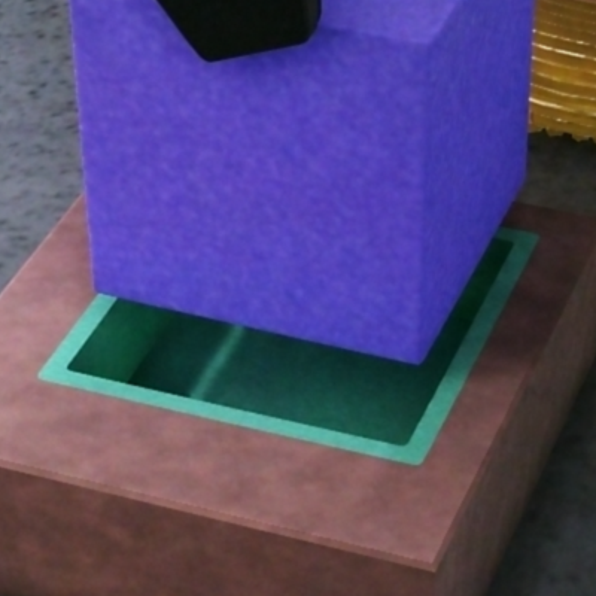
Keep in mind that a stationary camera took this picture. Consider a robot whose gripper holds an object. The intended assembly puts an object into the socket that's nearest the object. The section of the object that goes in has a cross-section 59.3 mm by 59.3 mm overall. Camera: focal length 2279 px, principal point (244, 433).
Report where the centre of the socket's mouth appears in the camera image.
(297, 303)
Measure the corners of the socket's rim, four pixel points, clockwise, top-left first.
(203, 181), (516, 241), (405, 447), (63, 370)
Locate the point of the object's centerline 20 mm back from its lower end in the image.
(314, 138)
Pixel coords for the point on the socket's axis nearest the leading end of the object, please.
(296, 286)
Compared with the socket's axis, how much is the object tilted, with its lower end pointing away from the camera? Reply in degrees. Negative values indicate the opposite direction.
0
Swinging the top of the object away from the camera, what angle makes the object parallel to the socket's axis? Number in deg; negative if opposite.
0
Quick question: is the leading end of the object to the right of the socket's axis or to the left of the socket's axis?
Right
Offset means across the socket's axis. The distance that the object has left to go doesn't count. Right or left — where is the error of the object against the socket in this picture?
Right
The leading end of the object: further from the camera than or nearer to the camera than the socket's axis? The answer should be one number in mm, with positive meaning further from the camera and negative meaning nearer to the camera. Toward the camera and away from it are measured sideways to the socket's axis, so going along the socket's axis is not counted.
15.2
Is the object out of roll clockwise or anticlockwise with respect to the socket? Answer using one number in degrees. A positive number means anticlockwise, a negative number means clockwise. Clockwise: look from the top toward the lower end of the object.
0
